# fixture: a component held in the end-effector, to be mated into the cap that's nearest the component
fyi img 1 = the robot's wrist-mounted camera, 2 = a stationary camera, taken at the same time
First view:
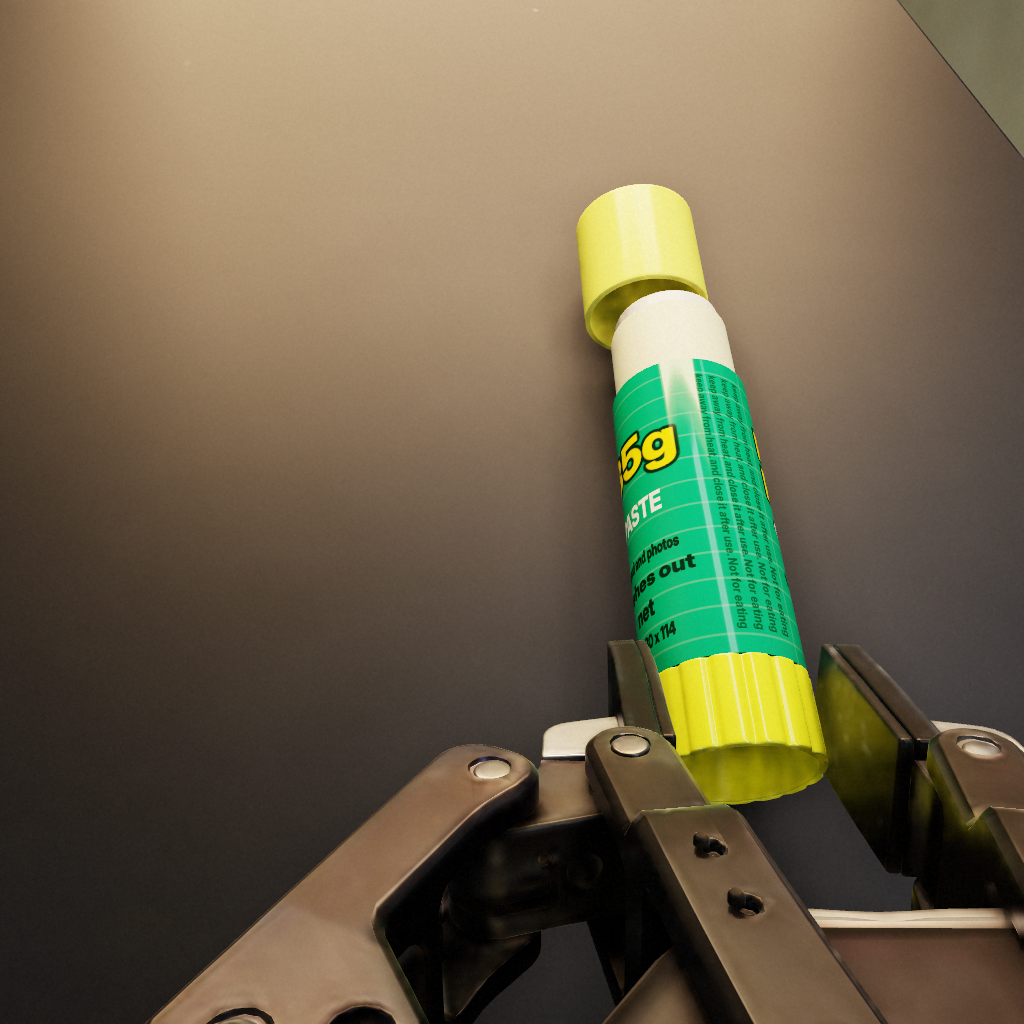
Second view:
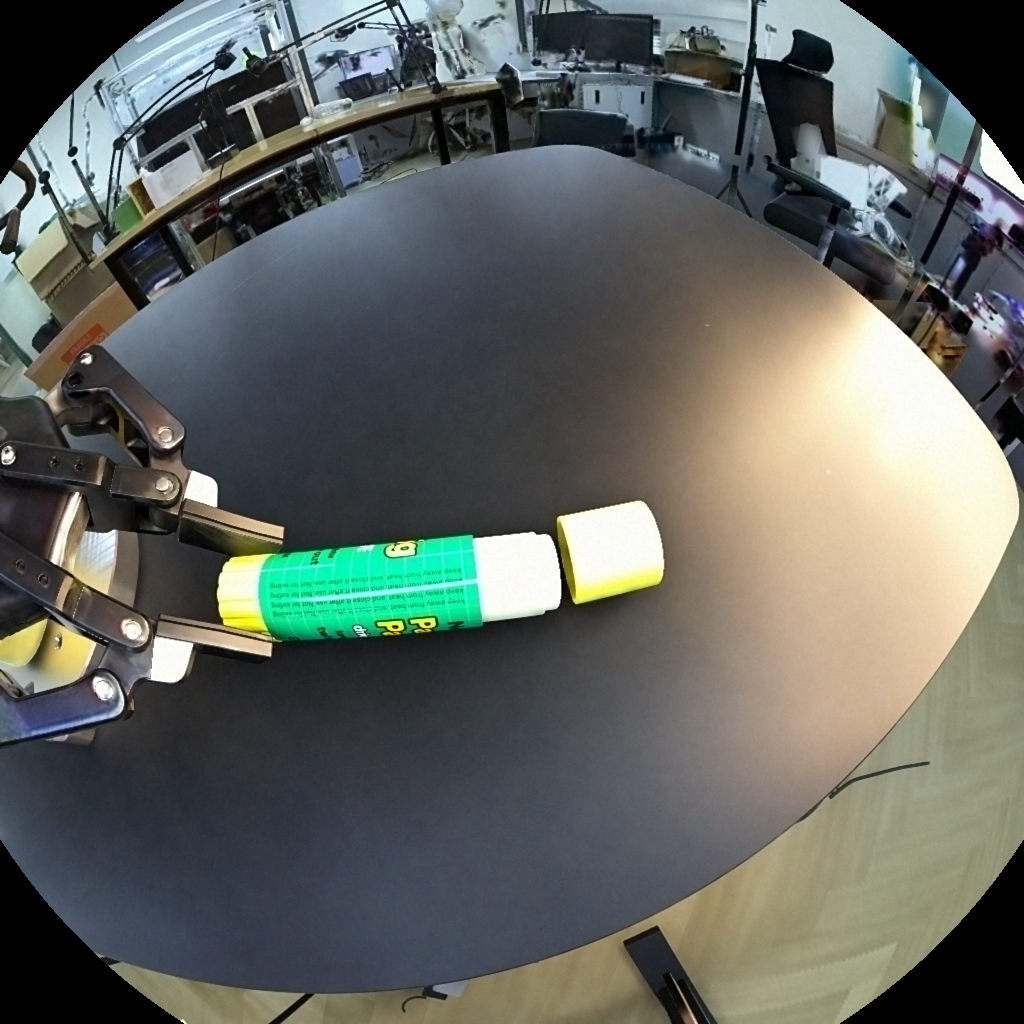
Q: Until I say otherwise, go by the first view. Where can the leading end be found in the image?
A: (666, 328)
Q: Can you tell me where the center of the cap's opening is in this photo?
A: (646, 316)
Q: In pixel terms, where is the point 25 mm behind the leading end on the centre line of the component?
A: (678, 406)
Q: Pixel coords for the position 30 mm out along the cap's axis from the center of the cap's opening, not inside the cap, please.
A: (662, 420)
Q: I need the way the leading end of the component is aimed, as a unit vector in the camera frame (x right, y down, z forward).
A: [-0.02, -0.81, 0.58]
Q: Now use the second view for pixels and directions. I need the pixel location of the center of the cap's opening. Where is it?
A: (566, 560)
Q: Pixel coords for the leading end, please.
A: (552, 571)
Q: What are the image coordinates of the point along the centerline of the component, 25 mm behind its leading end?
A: (476, 580)
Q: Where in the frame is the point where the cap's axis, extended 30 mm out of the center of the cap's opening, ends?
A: (479, 578)
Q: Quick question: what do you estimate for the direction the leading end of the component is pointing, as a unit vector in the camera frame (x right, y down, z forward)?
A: [0.99, -0.10, 0.12]
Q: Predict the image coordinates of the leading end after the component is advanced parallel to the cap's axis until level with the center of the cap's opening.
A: (569, 567)
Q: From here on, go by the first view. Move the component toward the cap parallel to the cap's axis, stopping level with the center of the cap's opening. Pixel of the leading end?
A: (662, 309)
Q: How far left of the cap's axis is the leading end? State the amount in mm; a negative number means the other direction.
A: -4
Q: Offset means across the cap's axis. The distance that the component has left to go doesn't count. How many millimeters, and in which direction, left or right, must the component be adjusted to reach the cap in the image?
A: 4 mm, left
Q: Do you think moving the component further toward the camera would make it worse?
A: Yes
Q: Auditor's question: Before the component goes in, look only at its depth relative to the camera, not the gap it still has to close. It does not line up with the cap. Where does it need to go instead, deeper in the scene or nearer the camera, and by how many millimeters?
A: Deeper in the scene, 2 mm
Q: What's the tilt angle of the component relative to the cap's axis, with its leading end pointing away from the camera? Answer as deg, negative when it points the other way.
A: 8.6
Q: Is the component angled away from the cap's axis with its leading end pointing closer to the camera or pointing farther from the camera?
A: farther
